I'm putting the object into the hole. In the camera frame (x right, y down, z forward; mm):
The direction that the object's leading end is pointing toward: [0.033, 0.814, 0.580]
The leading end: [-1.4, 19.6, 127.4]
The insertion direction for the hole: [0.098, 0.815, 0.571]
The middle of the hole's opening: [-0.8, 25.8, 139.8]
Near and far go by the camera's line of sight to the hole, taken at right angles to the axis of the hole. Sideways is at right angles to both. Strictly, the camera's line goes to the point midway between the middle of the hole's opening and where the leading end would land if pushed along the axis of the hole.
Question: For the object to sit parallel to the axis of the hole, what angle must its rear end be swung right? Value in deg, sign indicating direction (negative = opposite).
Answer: -4
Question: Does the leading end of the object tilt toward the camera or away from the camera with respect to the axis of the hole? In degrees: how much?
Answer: 1° away
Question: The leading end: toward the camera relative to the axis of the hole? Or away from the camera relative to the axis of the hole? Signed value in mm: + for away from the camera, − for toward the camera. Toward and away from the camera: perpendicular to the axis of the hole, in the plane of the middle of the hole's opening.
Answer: -6.6
